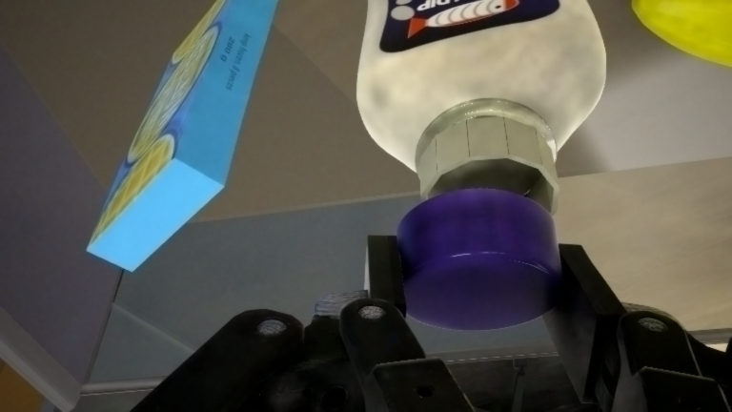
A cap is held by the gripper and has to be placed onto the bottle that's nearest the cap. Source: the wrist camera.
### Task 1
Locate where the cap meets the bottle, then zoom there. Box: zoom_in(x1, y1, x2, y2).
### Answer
zoom_in(300, 70, 580, 350)
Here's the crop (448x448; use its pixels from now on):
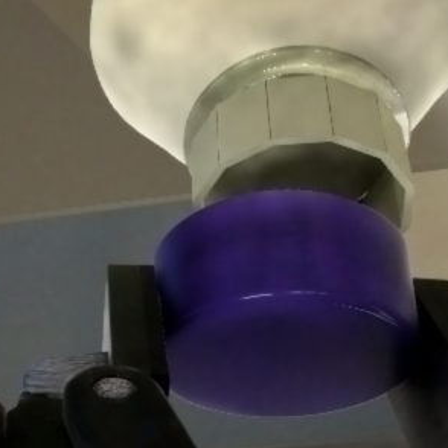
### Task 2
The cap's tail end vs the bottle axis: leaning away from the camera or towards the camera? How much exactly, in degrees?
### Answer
Away, 8°
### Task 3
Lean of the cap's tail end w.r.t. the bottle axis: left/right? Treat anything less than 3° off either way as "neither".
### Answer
neither
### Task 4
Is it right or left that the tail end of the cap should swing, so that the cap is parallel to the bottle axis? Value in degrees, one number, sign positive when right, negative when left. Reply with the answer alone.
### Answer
1
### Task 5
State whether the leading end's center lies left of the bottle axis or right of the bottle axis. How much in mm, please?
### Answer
Left, 5.0 mm
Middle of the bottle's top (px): [302, 215]
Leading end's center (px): [275, 264]
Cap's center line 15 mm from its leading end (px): [282, 349]
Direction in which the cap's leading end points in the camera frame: [0.02, -0.83, 0.56]
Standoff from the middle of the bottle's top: 10.3 mm
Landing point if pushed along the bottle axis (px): [271, 216]
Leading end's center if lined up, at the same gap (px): [307, 263]
